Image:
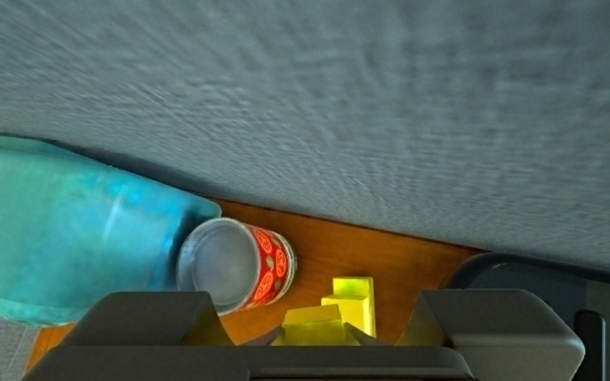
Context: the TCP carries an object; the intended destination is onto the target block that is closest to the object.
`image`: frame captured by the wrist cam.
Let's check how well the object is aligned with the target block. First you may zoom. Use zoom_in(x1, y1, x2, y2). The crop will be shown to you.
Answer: zoom_in(270, 261, 390, 381)
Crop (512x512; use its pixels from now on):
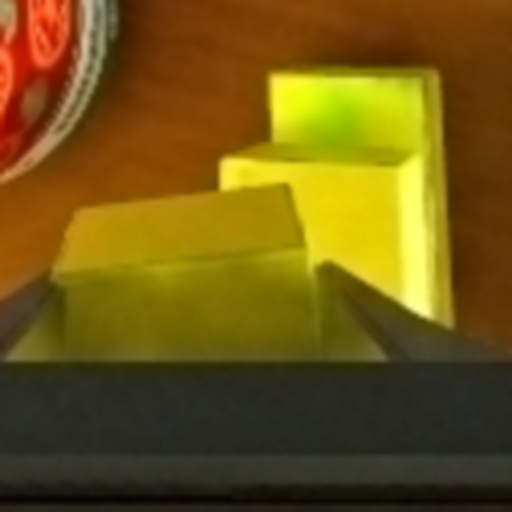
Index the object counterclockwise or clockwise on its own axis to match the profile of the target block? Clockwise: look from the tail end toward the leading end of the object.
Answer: clockwise
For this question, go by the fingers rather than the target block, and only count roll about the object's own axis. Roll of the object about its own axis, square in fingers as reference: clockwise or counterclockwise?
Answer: counterclockwise
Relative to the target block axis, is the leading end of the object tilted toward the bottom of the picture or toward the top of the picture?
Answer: up
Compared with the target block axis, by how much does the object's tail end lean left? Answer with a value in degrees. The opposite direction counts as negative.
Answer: -15.5
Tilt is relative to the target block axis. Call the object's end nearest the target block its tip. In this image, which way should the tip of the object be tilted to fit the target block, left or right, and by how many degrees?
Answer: Right, 15.5 degrees
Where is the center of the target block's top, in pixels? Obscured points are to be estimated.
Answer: (311, 268)
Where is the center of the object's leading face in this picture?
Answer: (196, 306)
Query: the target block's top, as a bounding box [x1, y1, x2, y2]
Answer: [218, 156, 413, 390]
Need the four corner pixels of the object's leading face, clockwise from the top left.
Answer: (72, 205), (294, 179), (324, 411), (96, 436)
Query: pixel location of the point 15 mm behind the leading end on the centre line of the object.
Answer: (197, 350)
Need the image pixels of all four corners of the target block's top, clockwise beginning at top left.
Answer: (218, 156), (402, 162), (413, 390), (220, 373)
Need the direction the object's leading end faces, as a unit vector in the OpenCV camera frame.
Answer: [0.04, 0.15, 0.99]
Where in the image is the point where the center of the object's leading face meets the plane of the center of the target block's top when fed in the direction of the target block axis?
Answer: (248, 266)
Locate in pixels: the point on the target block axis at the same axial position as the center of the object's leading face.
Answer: (269, 309)
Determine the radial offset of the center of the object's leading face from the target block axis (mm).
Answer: 9.9 mm
